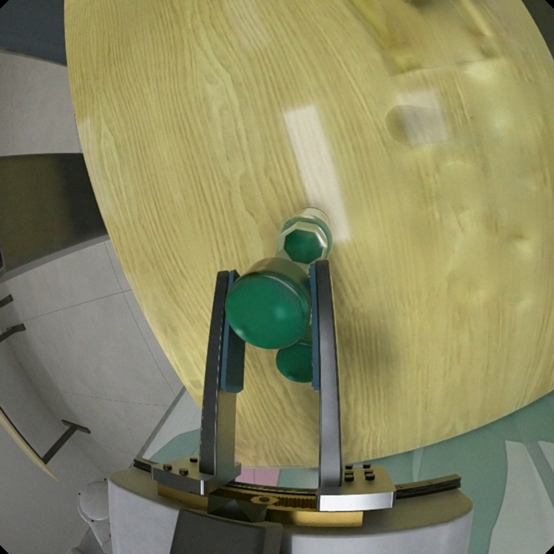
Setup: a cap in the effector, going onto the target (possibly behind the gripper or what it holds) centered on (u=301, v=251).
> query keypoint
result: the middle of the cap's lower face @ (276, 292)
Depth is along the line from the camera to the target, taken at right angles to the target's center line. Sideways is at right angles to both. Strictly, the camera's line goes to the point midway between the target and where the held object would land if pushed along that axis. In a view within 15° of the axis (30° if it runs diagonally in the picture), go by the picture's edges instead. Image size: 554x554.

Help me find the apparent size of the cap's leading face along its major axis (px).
72 px
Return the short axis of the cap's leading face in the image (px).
65 px
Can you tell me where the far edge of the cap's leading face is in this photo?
(264, 320)
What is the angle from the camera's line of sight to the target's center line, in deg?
15°
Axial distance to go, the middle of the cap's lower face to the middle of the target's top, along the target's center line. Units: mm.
25.2 mm
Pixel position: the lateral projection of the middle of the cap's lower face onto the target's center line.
(295, 265)
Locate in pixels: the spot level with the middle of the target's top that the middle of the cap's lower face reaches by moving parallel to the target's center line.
(284, 274)
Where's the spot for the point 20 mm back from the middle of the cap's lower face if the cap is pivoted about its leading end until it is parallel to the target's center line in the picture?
(267, 311)
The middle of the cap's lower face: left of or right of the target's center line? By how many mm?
Left, 3.4 mm
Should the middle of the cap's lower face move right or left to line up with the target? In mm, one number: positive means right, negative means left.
+3.4
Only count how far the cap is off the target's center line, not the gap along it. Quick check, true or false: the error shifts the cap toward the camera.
False
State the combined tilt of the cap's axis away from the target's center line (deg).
0°
